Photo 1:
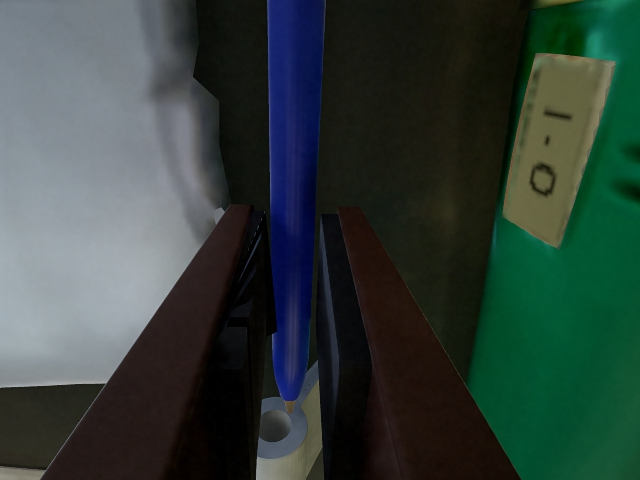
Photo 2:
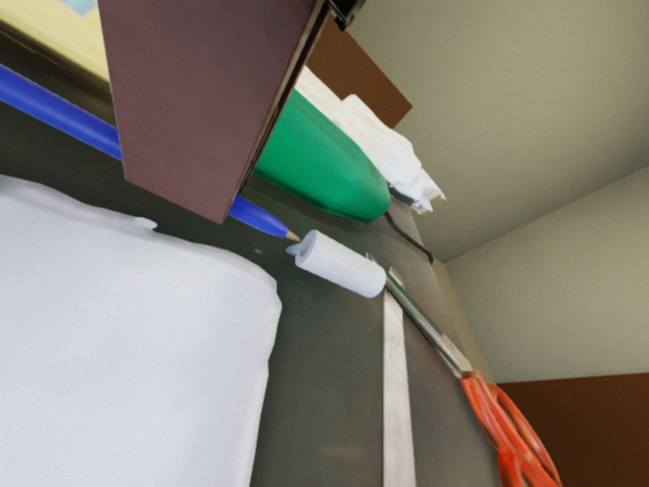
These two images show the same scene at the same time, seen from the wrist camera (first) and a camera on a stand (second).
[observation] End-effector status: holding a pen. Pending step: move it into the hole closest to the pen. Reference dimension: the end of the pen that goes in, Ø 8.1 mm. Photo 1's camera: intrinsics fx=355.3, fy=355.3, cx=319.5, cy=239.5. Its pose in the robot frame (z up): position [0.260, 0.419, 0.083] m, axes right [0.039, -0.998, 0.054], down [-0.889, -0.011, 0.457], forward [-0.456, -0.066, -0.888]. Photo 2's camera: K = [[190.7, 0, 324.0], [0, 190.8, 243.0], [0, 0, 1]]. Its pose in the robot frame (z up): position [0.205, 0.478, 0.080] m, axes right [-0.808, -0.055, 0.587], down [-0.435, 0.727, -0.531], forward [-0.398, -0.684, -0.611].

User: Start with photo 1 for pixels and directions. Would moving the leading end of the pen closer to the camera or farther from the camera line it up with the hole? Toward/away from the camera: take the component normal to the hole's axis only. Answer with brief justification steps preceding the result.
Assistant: Photo 1: leading end at [289, 414], hole at [273, 425]
Photo 2: leading end at [301, 241], hole at [305, 247]
Let g be the gap along the axis, d the offset away from photo 1's camera, and s the offset to the right in photo 1
s ≈ 4.0 mm
In photo 1 it looks 2.0 mm out along the axis: 0.58 g + 0.81 d - 0.03 s = 2.0
In photo 2 it looks 2.8 mm out along the axis: 0.95 g + 0.22 d + 0.24 s = 2.8
Solving: g = 1.6 mm, d = 1.5 mm
Answer: closer

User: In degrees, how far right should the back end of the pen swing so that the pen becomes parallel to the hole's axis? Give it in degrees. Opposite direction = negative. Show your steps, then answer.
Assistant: Leading end at [289, 414]
50 mm back along its center line: [292, 239]
If it were straight, that would be at [289, 238]
The difference has a component of 2.5 px right
At about 5.31 px/mm, that's 2.5 / 5.31 = 0.5 mm
Its back end leans asin(0.5 / 50) = 1° that way, so its leading end points left
Answer: -1

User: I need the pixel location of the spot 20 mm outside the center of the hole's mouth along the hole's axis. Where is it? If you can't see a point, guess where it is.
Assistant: [271, 367]

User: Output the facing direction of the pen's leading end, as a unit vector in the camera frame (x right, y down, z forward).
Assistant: [-0.05, 0.89, 0.46]

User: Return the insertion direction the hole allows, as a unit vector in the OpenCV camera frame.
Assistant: [-0.04, 0.89, 0.46]

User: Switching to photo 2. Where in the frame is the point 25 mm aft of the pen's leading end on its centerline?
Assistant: [246, 212]

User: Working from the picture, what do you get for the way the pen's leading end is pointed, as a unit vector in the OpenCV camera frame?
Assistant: [0.80, 0.44, 0.39]

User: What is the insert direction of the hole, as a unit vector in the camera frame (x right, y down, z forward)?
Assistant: [0.81, 0.44, 0.40]

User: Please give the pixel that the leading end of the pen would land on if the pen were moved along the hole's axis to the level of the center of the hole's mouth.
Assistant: [304, 242]

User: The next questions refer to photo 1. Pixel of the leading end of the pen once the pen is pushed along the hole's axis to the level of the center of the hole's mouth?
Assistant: [289, 418]
